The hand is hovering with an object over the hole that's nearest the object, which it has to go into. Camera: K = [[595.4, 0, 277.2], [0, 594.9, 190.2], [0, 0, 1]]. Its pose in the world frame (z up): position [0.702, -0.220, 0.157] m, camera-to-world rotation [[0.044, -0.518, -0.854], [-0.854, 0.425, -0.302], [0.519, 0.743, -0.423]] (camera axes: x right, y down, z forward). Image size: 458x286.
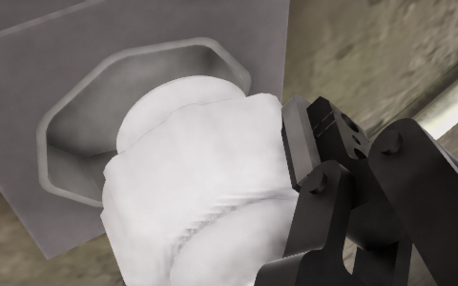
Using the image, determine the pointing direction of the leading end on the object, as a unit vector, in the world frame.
[-0.02, -0.10, -0.99]

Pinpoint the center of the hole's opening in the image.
(150, 130)

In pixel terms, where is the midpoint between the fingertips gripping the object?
(232, 197)

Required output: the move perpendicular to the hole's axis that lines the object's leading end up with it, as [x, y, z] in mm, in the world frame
[-5.4, 8.6, 0.0]

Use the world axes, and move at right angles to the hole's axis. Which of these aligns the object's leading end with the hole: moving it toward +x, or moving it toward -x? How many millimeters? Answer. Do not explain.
-x, 5 mm

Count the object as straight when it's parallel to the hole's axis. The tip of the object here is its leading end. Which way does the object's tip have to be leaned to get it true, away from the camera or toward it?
Toward

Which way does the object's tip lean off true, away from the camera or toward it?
Away

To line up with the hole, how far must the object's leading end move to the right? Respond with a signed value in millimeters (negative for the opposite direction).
-10

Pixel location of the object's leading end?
(181, 122)

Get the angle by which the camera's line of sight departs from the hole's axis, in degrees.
54°

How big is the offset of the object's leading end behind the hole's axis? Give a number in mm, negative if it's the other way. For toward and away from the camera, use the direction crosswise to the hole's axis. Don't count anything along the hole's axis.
-3

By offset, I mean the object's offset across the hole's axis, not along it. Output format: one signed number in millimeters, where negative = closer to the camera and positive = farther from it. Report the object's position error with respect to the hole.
-3

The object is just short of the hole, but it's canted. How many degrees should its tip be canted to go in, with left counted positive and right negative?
+5°

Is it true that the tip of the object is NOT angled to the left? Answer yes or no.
yes

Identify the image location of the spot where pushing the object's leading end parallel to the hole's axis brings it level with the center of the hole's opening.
(173, 109)

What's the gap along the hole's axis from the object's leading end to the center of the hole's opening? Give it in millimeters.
6 mm

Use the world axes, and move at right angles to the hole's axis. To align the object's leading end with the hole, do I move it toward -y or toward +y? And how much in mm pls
+y, 9 mm
